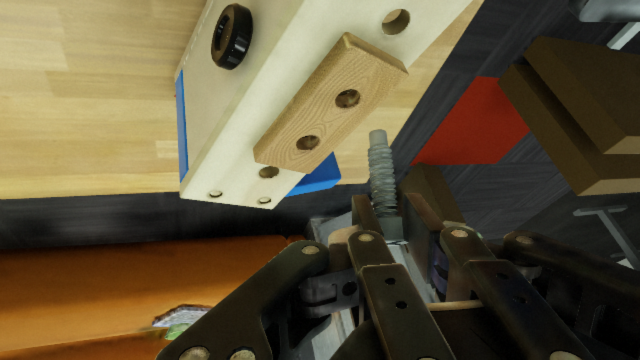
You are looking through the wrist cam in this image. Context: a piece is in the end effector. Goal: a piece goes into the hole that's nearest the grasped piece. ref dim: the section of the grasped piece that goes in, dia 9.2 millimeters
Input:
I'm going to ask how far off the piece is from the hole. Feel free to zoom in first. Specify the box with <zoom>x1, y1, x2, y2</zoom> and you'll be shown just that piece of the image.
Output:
<zoom>280, 40, 460, 220</zoom>
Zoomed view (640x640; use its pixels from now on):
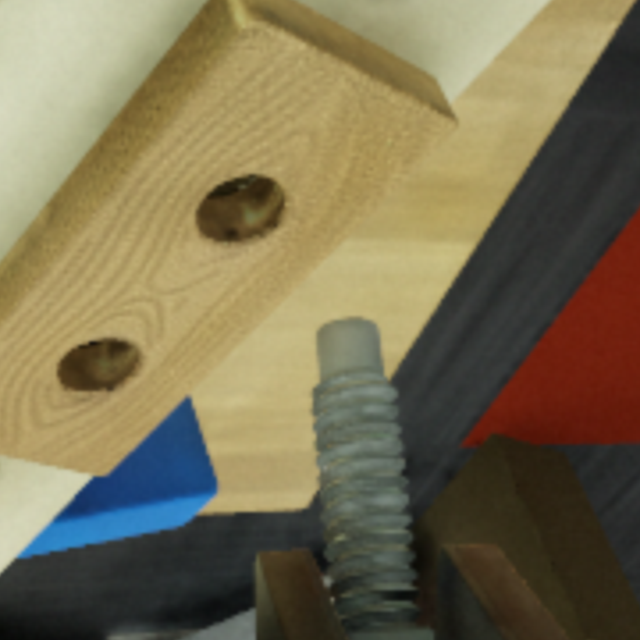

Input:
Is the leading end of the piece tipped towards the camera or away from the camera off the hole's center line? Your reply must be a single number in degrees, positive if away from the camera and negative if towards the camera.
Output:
-11.0

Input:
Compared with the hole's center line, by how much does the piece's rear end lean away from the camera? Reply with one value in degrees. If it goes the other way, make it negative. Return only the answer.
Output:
11.0

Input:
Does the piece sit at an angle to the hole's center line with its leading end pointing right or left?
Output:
Right

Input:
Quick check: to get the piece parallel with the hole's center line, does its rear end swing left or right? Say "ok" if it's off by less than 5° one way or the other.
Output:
Right

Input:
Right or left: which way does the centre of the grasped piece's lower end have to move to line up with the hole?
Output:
Left

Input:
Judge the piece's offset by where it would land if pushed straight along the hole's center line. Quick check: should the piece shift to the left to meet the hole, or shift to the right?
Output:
It should shift to the left.

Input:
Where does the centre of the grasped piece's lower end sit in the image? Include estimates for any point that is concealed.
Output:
(346, 329)

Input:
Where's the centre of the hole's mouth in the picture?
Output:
(241, 211)

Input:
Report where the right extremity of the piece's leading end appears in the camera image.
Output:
(378, 324)

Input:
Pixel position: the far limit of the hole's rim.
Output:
(253, 239)

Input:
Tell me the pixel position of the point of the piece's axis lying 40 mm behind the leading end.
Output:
(376, 625)

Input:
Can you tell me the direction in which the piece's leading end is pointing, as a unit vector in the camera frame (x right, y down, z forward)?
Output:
[-0.05, -0.95, 0.30]

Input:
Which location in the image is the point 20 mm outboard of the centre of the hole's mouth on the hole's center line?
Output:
(281, 317)

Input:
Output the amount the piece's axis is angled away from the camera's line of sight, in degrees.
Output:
66.0°

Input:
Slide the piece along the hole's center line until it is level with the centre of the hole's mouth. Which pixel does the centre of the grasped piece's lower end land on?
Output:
(291, 195)

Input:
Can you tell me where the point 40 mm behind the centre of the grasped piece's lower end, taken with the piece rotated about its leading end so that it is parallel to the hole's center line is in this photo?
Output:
(453, 587)

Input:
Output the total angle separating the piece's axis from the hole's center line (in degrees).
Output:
18.4°
